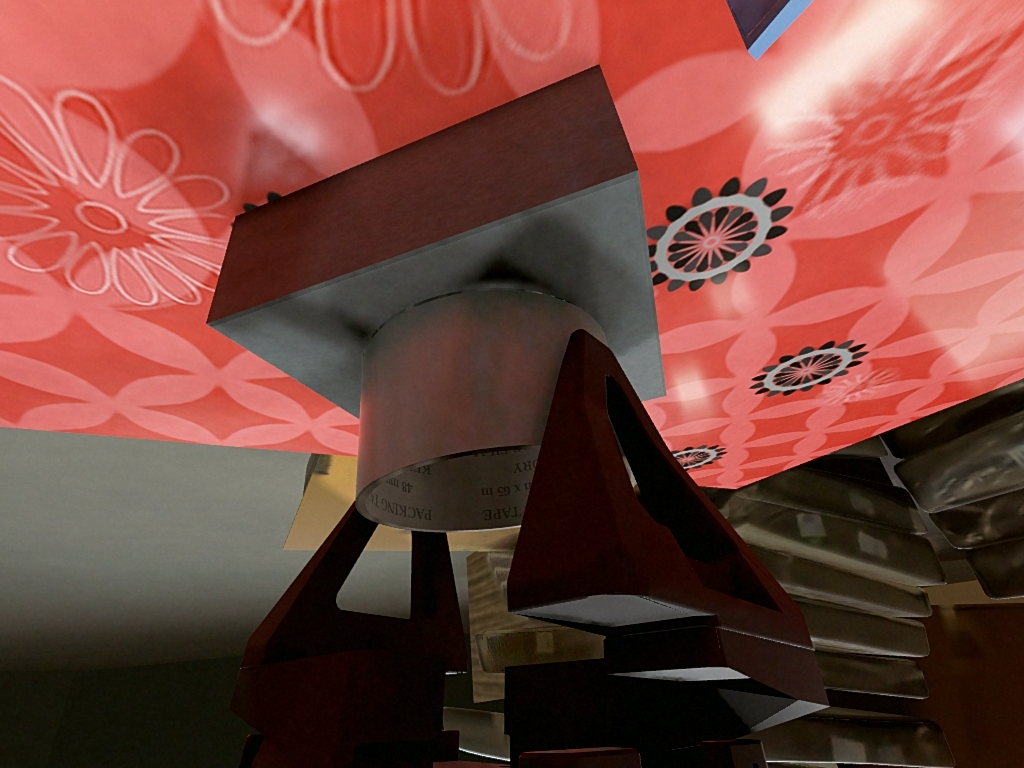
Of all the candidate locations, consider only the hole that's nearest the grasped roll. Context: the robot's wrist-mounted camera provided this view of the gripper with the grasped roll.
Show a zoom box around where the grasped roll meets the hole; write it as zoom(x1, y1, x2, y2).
zoom(300, 190, 720, 610)
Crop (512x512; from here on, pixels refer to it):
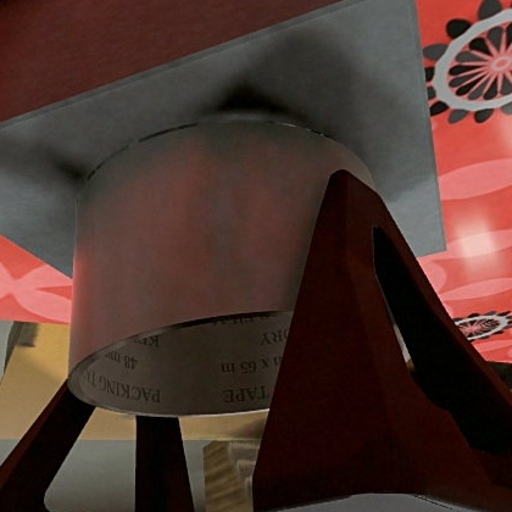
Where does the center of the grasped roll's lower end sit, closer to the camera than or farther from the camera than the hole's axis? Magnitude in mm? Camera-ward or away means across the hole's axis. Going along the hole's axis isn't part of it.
Closer, 3.5 mm
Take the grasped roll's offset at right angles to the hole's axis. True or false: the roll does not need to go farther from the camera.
False
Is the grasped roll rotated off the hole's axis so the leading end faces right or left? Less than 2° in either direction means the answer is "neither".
neither
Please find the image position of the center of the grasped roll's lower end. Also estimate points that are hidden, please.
(229, 219)
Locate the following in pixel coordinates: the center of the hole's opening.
(227, 217)
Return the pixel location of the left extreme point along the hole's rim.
(81, 230)
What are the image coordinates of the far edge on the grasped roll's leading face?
(234, 281)
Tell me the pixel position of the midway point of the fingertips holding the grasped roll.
(229, 257)
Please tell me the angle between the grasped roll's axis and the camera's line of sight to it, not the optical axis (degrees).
59°
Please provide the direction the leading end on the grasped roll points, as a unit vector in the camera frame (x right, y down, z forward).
[-0.11, -0.87, 0.49]
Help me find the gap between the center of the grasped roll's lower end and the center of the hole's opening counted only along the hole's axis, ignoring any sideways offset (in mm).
3.0 mm
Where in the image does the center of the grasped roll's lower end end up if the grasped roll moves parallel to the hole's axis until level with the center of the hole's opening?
(228, 211)
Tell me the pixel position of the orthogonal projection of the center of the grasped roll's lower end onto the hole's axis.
(228, 226)
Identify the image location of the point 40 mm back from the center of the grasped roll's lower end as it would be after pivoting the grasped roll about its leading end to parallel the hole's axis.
(241, 356)
